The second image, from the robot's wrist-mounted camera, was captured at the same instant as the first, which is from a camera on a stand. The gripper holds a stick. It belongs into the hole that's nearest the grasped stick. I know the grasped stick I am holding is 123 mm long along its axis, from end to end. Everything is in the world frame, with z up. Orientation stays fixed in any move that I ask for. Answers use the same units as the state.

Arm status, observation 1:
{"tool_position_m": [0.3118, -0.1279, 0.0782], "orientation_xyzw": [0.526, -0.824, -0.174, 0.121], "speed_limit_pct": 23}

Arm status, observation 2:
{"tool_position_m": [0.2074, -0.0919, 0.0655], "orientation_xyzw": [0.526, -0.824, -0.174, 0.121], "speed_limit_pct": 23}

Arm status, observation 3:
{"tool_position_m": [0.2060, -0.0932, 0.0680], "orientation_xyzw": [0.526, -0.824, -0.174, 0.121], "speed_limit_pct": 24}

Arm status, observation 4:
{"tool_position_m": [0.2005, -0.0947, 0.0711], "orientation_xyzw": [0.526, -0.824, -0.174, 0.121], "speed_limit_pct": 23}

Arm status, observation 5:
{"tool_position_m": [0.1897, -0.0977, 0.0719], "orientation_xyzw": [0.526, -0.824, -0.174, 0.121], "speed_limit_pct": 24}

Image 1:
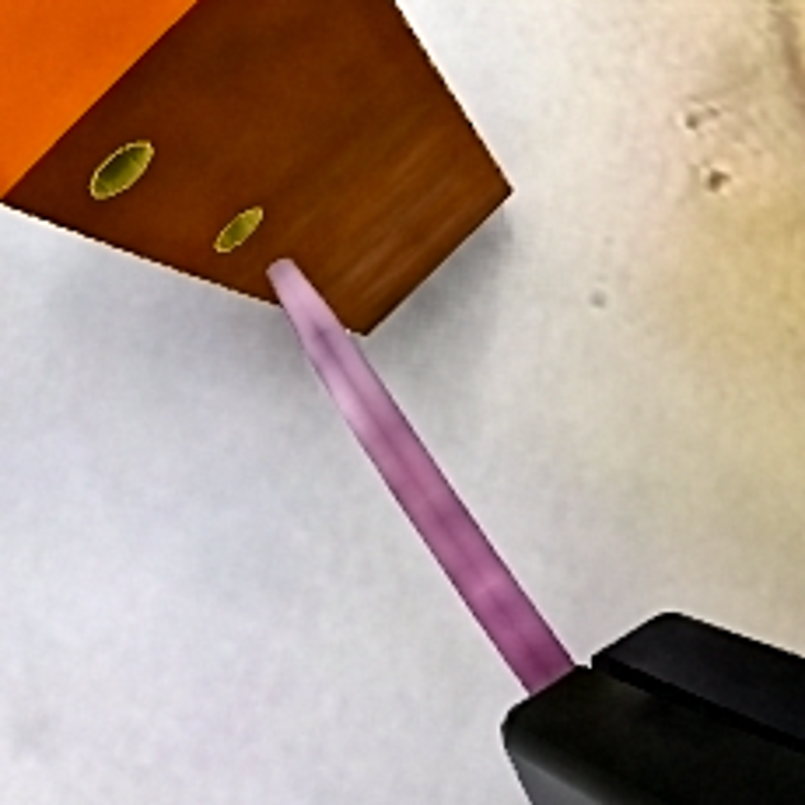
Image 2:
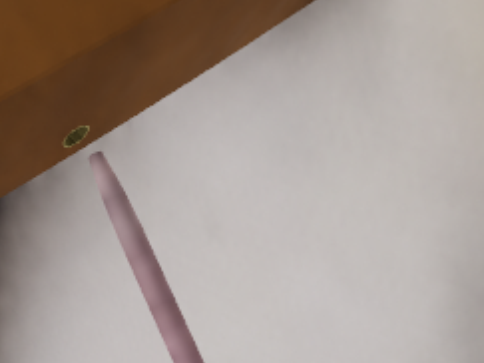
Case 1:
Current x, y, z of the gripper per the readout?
[0.1897, -0.0977, 0.0719]
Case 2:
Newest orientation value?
[0.526, -0.824, -0.174, 0.121]
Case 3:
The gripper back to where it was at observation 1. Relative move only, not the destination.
[0.1221, -0.0302, 0.0063]
